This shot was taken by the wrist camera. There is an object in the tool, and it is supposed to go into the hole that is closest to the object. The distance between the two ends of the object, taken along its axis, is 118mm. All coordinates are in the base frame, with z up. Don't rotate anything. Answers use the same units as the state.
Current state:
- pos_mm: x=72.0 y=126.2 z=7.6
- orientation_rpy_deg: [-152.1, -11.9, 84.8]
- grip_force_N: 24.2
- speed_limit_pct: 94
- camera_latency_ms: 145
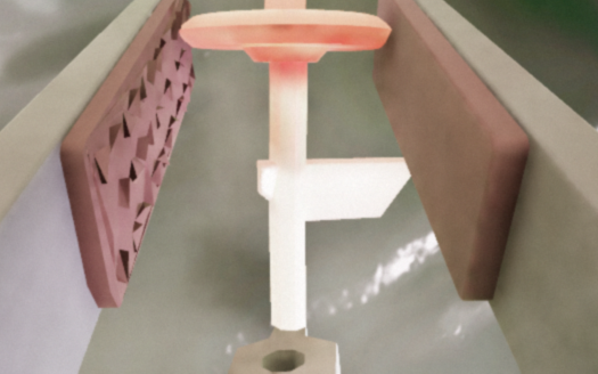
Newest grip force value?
24.2 N
